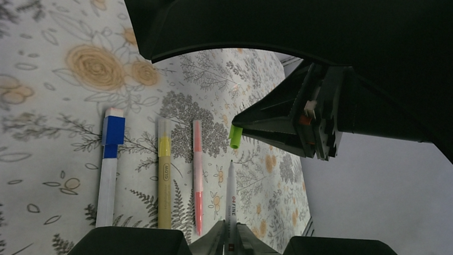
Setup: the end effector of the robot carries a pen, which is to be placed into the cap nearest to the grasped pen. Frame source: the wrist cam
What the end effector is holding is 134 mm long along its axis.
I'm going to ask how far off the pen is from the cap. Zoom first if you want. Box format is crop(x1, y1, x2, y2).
crop(170, 110, 270, 210)
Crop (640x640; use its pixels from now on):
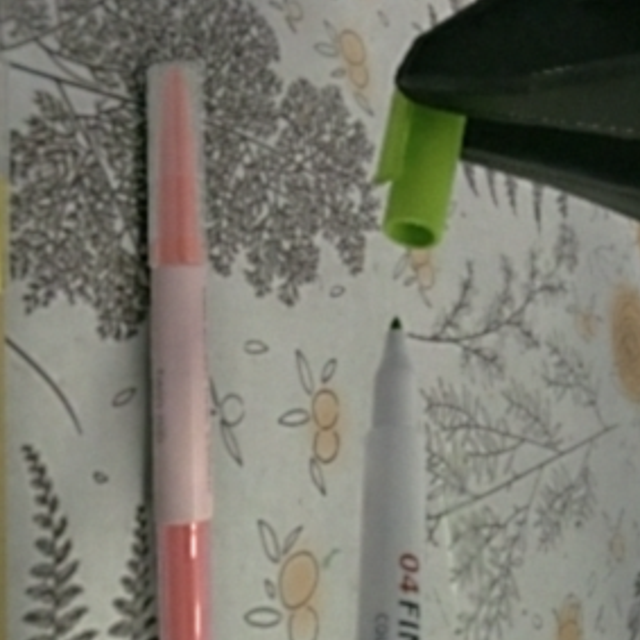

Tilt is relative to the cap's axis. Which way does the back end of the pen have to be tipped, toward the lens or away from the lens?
Away from the lens

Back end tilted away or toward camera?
toward

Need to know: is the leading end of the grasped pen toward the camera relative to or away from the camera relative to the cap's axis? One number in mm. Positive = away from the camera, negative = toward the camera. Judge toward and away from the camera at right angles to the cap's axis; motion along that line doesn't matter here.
11.3
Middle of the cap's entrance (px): (411, 234)
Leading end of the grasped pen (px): (396, 316)
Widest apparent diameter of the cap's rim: 47 px
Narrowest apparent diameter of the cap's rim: 22 px
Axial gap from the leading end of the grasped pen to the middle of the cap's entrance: 11.2 mm
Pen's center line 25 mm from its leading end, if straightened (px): (368, 453)
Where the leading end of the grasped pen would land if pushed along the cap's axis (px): (407, 262)
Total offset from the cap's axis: 11.3 mm
